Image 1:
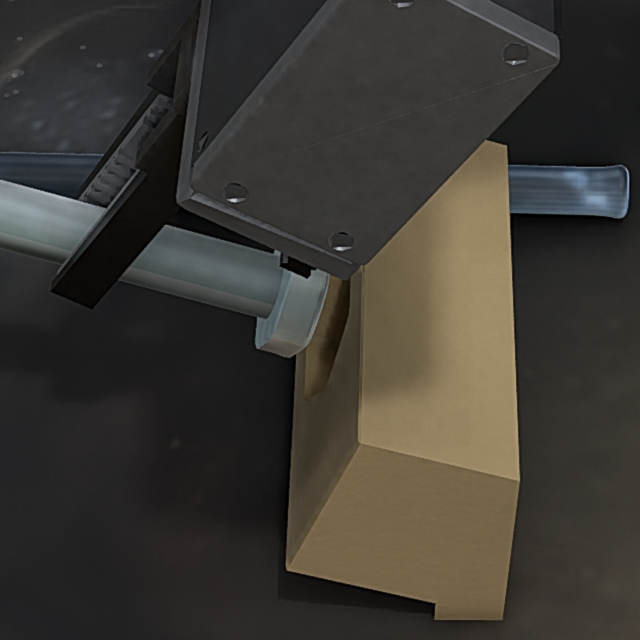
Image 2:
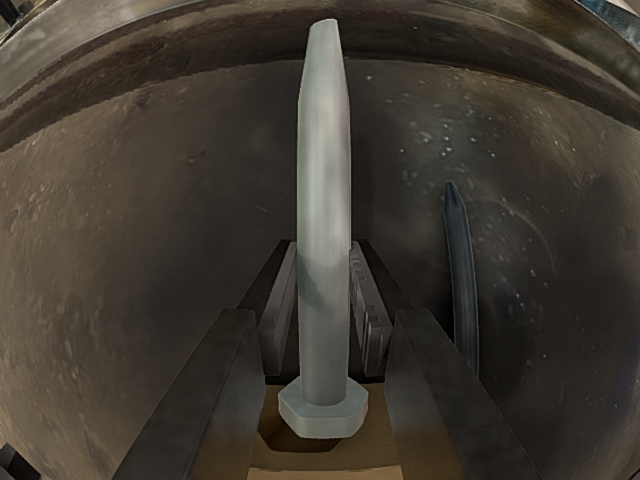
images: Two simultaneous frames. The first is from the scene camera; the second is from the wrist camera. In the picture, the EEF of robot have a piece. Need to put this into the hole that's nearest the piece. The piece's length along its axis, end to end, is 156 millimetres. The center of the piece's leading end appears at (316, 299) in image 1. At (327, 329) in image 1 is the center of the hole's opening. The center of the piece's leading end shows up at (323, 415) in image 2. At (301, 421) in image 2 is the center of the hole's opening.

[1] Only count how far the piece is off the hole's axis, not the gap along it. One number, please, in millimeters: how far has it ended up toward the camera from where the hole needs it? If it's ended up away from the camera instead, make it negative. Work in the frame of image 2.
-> +1.1 mm

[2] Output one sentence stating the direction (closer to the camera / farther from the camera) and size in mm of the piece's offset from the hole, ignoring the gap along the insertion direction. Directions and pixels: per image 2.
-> The piece is 1.1 mm closer to the camera.

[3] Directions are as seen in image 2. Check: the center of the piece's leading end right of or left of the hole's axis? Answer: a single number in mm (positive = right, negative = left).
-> 9.2

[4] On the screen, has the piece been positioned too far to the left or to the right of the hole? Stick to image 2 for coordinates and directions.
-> It has been positioned too far to the right.

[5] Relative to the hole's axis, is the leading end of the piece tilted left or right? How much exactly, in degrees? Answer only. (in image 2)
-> left, 1 degree

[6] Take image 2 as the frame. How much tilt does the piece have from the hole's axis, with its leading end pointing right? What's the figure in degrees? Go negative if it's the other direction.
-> -1

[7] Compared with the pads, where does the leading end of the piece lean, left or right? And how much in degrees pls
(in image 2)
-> 0 degrees

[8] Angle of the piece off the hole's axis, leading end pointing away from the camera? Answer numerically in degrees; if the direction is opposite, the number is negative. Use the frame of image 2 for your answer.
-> 0
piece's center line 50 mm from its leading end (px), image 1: (138, 251)
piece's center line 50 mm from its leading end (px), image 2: (324, 301)
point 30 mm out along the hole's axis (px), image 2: (297, 361)
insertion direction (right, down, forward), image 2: [0.02, 1.00, 0.06]
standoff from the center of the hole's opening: 3.7 mm
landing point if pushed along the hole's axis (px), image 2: (323, 422)
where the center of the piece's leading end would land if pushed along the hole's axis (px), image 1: (329, 302)
